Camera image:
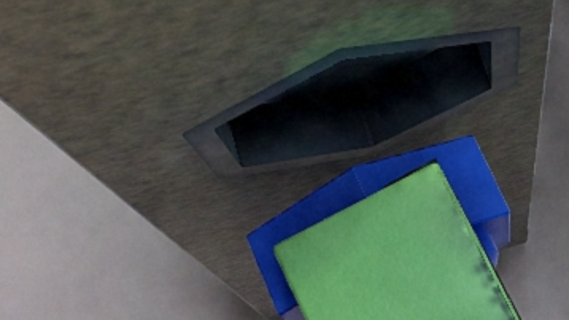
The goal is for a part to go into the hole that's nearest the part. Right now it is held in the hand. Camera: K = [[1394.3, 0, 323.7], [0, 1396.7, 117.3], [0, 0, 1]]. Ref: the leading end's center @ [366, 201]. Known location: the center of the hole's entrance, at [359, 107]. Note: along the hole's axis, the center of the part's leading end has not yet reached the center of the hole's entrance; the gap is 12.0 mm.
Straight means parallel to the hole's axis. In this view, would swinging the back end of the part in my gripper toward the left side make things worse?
No
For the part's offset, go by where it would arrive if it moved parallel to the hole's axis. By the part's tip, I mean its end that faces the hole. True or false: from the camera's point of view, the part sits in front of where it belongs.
False
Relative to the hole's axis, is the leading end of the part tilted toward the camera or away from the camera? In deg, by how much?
1° away
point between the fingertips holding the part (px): [363, 223]
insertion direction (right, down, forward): [-0.28, -0.92, 0.29]
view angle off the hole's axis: 73°
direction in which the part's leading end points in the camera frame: [-0.39, -0.87, 0.31]
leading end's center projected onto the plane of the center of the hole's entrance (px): [342, 124]
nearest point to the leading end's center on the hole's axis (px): [384, 186]
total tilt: 7°
